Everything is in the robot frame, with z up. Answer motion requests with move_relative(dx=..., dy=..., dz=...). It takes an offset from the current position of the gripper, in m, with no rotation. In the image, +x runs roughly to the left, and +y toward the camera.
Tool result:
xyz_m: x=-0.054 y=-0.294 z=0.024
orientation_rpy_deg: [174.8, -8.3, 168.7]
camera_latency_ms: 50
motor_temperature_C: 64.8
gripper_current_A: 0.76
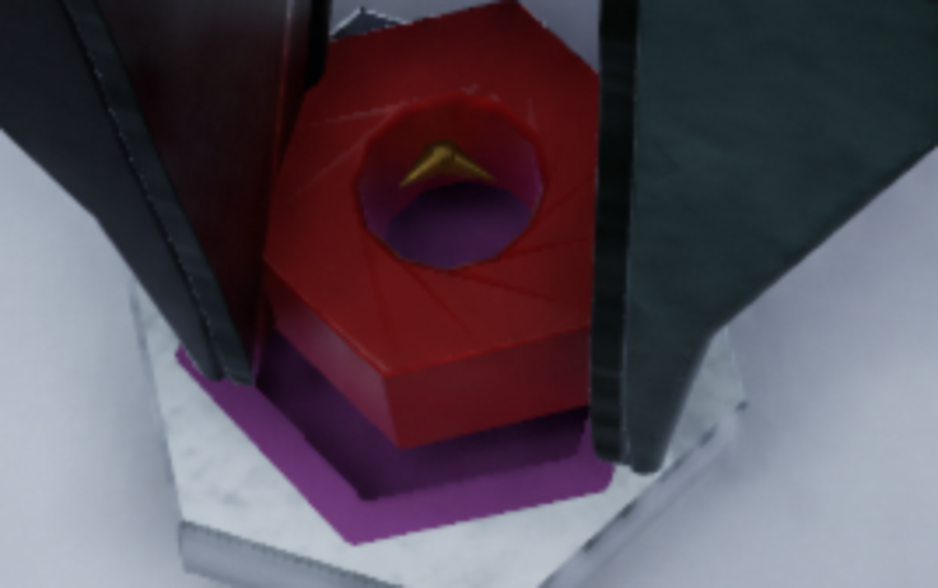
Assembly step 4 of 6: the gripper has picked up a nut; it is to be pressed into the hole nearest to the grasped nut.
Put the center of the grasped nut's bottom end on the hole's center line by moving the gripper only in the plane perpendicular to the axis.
move_relative(dx=0.002, dy=0.002, dz=0.000)

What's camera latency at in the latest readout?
50 ms

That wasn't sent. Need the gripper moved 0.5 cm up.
move_relative(dx=0.000, dy=0.000, dz=0.005)
